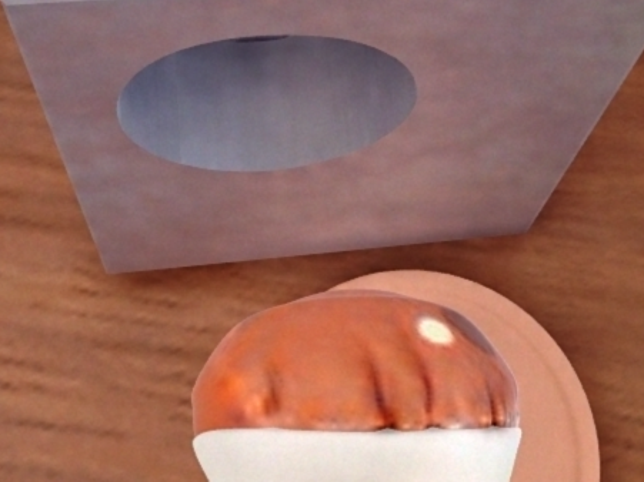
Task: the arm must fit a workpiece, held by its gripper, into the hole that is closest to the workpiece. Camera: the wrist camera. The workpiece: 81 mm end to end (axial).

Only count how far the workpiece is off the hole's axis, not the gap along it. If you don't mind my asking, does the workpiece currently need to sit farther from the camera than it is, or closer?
closer
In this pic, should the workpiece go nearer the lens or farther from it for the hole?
Nearer
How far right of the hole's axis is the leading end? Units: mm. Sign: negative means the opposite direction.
+9.7
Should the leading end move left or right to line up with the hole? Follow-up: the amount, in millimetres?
left, 9.7 mm
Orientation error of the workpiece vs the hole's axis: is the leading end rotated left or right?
right
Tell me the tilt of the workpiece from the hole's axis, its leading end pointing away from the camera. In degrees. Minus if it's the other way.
-2
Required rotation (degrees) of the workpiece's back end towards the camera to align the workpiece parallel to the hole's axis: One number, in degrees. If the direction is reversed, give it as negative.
+2
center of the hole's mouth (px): (269, 109)
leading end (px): (350, 297)
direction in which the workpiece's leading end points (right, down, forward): [-0.06, -0.89, 0.45]
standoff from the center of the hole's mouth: 32.3 mm
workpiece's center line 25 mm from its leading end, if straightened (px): (372, 462)
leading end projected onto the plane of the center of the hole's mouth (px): (327, 115)
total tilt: 5 degrees
